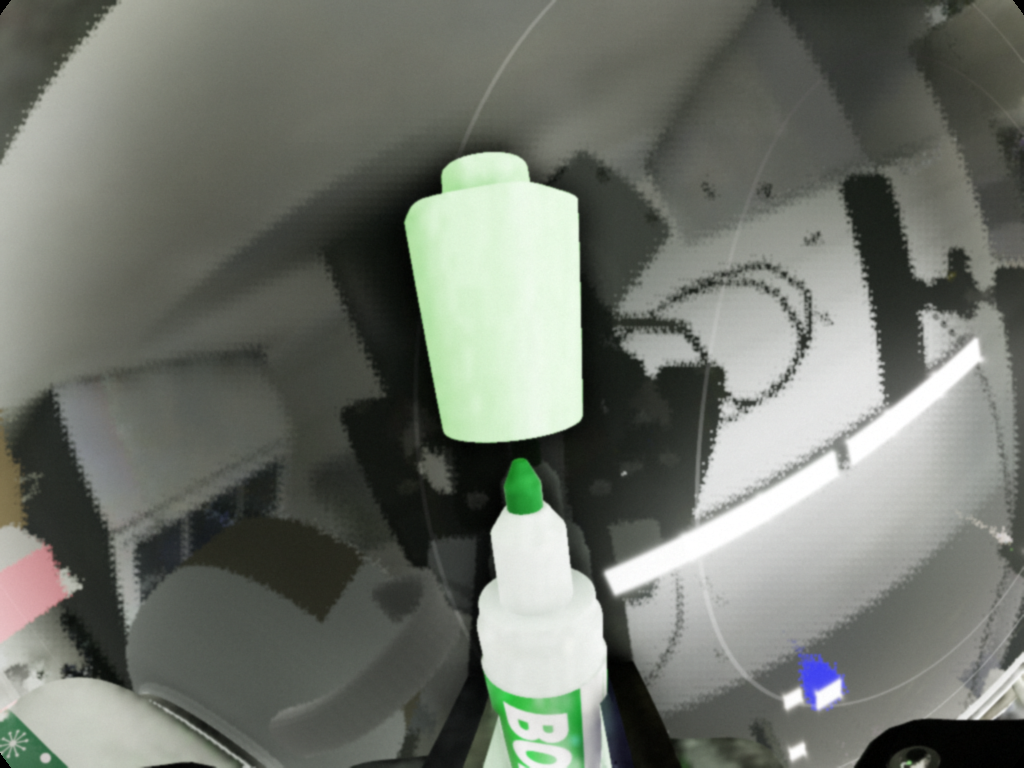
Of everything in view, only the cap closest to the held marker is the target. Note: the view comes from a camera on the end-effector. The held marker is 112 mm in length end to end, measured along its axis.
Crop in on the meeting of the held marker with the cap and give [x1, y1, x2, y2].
[300, 360, 680, 740]
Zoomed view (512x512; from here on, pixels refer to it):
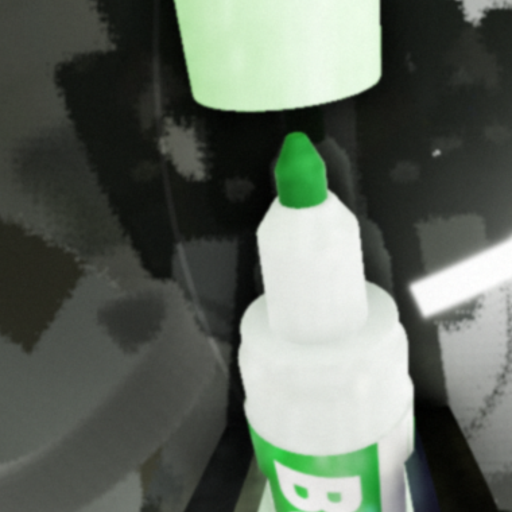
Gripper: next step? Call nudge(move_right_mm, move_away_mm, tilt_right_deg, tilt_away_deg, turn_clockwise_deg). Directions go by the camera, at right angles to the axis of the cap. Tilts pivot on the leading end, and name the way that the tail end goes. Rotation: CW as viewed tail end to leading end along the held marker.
nudge(-0.2, -1.6, -1, 0, 0)
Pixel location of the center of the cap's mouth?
(286, 83)
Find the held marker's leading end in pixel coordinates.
(295, 134)
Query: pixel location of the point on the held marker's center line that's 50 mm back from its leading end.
(341, 497)
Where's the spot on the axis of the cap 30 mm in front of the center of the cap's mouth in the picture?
(320, 370)
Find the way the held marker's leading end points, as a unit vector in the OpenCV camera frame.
[-0.12, -0.98, -0.14]
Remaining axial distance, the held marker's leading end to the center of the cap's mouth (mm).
4.9 mm
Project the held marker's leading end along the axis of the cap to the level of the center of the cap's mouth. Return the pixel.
(289, 78)
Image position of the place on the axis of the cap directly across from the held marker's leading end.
(293, 140)
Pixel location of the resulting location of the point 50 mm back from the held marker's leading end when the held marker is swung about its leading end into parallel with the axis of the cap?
(337, 497)
